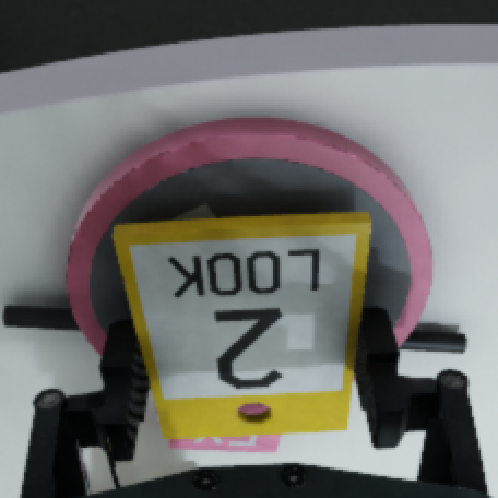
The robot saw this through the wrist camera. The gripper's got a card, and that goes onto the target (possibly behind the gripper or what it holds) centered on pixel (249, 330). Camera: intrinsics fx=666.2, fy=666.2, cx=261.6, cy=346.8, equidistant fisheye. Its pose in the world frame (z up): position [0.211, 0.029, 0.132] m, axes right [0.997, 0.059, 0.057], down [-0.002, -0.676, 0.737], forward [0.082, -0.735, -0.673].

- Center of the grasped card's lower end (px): (249, 338)
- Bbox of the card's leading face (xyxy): [114, 211, 368, 428]
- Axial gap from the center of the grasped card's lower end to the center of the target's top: 8.4 mm
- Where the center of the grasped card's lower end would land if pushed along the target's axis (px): (247, 314)
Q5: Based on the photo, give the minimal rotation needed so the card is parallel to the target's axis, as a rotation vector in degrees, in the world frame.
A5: [-1, 1, 0]
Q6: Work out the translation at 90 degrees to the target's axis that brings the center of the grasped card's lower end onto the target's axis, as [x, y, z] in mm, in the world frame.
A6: [0.6, -6.0, 0.0]
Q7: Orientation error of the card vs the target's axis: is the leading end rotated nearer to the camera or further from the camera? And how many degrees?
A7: Nearer, 1.3°
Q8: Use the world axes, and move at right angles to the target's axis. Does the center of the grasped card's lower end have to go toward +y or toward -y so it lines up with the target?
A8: -y
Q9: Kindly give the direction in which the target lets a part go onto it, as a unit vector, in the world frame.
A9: [0.00, 0.00, -1.00]
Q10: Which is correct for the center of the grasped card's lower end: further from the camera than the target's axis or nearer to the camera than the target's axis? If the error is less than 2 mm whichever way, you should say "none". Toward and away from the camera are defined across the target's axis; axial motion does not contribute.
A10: Nearer
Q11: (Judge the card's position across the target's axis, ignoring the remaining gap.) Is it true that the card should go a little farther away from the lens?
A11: Yes
